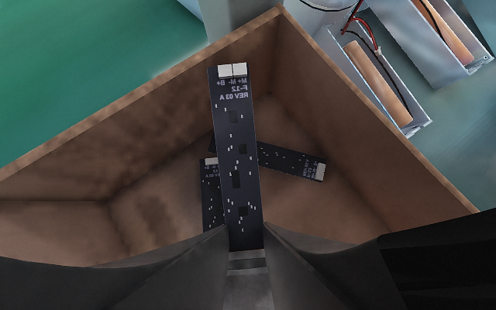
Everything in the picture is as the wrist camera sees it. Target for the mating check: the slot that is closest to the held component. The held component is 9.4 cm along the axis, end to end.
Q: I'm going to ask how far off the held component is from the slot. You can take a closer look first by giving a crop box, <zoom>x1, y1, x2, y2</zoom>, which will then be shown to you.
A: <zoom>100, 100, 310, 310</zoom>
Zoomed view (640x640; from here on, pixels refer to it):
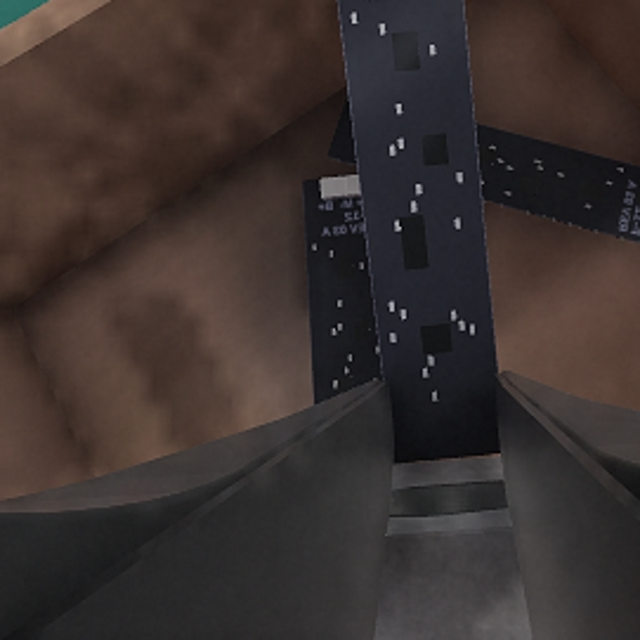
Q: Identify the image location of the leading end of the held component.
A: [449, 457]
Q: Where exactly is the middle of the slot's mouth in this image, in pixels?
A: [454, 498]
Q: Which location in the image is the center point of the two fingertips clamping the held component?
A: [439, 397]
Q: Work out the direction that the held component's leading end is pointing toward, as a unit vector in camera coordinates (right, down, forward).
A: [0.10, 0.99, 0.13]
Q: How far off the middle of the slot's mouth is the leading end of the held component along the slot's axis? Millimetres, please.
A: 1.7 mm
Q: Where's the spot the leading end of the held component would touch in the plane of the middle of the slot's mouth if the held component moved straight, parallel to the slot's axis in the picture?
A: [450, 466]
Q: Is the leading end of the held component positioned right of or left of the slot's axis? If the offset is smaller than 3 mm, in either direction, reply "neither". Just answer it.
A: neither
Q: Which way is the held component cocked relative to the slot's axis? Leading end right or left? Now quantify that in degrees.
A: 1 degree right
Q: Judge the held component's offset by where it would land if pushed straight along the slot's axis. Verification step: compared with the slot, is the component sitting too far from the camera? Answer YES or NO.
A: YES
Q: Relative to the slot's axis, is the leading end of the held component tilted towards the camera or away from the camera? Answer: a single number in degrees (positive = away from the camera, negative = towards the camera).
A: 3
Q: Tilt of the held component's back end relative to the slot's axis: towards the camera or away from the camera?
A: towards
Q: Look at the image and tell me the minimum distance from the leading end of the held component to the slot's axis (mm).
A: 8.7
